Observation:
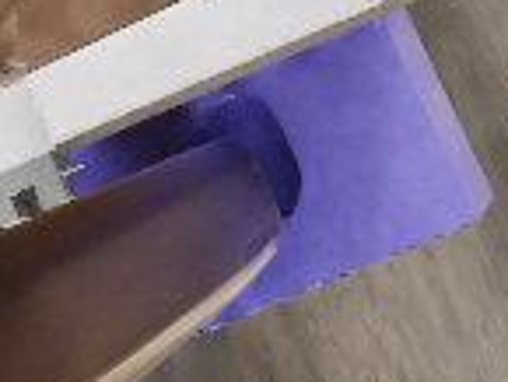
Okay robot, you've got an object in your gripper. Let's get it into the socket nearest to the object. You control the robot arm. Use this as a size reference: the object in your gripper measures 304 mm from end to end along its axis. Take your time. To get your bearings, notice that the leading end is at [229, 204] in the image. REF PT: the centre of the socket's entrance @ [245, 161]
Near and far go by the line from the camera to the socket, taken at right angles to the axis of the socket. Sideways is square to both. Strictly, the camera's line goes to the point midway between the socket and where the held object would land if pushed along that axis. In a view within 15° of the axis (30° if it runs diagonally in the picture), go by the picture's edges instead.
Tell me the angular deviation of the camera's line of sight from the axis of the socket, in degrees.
17 degrees

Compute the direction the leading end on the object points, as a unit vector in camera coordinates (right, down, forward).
[0.24, 0.10, 0.97]

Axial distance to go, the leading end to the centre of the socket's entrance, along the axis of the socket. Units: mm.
Can't tell exactly from this far: roughly 0 to 20 mm. A closer look would settle it.

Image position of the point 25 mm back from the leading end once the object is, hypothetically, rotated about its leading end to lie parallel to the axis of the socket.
[197, 224]

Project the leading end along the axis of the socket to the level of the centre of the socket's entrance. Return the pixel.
[231, 203]

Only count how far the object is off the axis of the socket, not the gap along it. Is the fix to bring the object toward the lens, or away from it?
Toward the lens, 7.9 mm.

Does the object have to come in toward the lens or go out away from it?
in

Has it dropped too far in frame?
Yes

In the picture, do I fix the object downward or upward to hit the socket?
Fix it upward in the picture.

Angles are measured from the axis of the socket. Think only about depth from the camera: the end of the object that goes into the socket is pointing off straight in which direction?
Away from the camera

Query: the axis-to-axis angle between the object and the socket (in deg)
5 degrees
